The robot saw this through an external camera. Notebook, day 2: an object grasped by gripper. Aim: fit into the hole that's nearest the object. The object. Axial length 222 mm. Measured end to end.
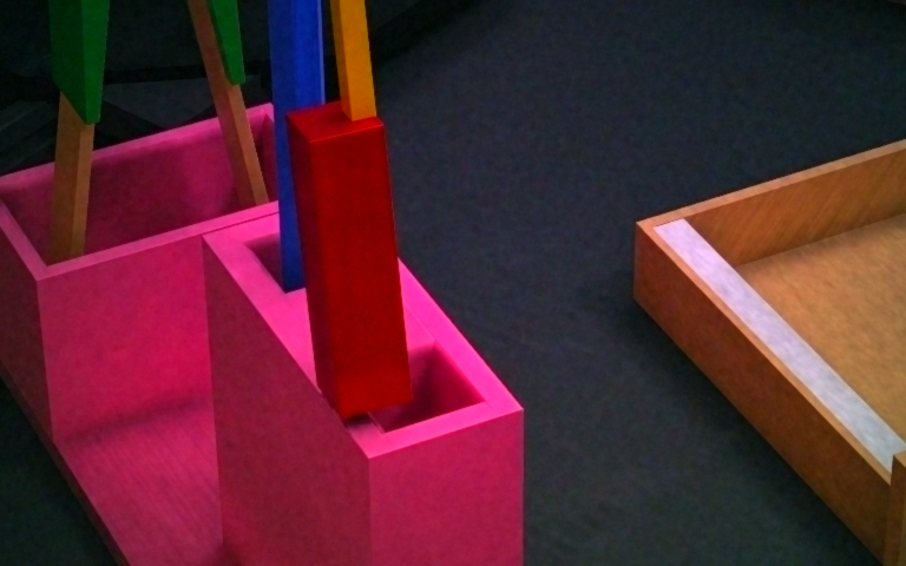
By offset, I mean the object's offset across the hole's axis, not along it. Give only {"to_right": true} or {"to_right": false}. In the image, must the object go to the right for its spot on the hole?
{"to_right": true}
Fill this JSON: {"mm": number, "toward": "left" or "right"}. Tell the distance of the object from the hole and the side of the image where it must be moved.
{"mm": 8.8, "toward": "right"}
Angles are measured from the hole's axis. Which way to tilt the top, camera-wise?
Toward the camera.
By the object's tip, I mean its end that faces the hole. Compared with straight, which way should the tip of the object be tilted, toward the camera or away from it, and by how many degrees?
Away from the camera, 9°
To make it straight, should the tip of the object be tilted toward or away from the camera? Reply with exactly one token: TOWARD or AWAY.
AWAY
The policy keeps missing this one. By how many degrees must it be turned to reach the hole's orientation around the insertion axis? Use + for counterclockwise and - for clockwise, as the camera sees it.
5°
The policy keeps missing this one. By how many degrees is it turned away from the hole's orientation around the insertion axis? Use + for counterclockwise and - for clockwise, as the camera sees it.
-5°
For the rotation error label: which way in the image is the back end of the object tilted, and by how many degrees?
Left, 4°
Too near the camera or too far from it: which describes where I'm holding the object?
Too near the camera.
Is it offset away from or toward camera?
Toward
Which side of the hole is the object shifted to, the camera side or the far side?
The camera side, 6.1 mm.
